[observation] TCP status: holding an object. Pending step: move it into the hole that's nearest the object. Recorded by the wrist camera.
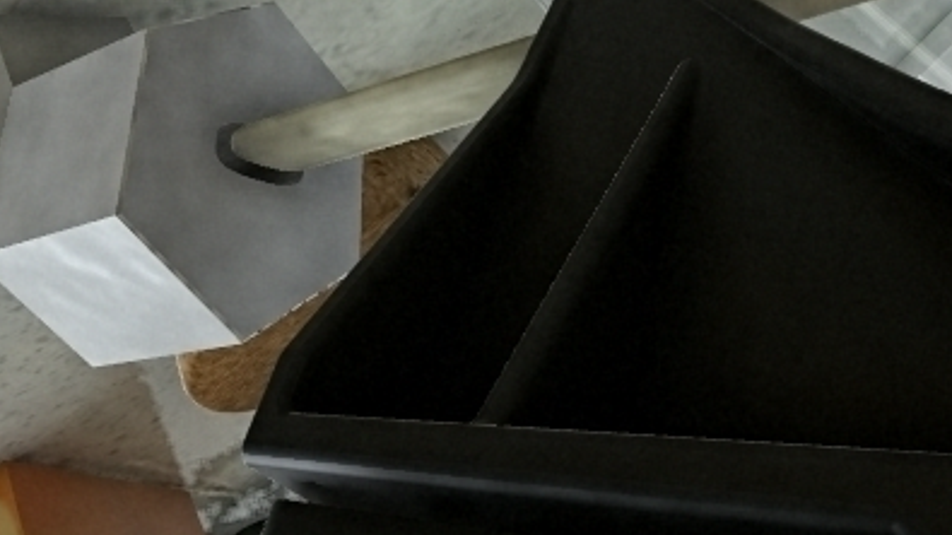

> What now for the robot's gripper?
It's lined up and straight, so slide it straight in.
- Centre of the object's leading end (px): [261, 152]
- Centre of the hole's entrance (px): [261, 154]
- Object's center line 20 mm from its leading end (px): [339, 129]
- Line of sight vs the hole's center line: 43.7 degrees
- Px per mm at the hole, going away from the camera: 4.1
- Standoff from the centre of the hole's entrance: 0.3 mm
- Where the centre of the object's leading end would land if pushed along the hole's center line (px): [260, 153]
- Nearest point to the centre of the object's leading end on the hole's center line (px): [262, 154]
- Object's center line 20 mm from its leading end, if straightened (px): [341, 128]
